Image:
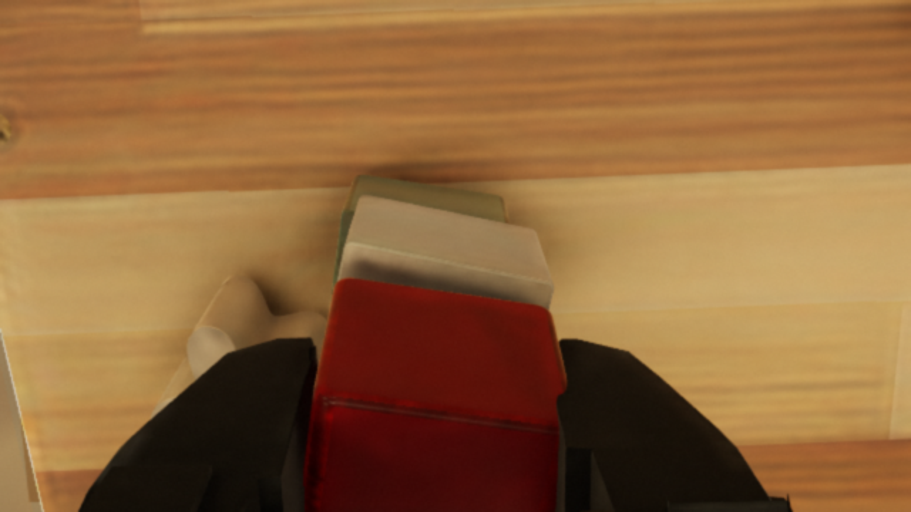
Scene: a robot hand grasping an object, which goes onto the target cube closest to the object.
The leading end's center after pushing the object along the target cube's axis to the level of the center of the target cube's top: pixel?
(428, 369)
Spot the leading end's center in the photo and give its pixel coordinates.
(428, 382)
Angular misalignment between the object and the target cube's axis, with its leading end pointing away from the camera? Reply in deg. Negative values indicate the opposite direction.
-8
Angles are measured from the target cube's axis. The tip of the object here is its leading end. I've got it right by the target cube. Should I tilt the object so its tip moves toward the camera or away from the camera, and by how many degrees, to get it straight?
Tip away from the camera, 8°
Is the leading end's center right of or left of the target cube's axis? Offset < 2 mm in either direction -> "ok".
ok
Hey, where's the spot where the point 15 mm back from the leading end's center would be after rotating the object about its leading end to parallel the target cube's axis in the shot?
(426, 433)
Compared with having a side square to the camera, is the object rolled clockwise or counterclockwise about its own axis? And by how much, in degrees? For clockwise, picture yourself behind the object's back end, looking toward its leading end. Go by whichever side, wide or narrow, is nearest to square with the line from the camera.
8° clockwise
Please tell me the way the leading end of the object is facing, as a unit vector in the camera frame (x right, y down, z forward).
[-0.01, -0.43, 0.90]
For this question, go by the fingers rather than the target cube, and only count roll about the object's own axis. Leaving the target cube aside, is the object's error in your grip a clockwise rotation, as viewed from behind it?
Yes
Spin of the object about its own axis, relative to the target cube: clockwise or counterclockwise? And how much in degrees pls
3° counterclockwise
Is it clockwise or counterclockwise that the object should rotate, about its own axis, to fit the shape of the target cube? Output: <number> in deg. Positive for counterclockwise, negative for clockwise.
-3
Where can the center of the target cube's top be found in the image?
(429, 357)
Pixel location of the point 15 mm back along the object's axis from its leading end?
(426, 446)
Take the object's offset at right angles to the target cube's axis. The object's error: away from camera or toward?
Away from the camera.
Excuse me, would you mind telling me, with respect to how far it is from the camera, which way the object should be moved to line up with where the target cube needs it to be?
Nearer the camera
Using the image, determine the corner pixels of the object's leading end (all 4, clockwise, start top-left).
(337, 272), (551, 302), (509, 481), (313, 456)
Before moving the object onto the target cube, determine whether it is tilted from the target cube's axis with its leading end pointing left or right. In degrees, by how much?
0°
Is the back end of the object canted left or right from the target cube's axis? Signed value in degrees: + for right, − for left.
0
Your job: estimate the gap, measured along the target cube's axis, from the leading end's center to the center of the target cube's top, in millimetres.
4
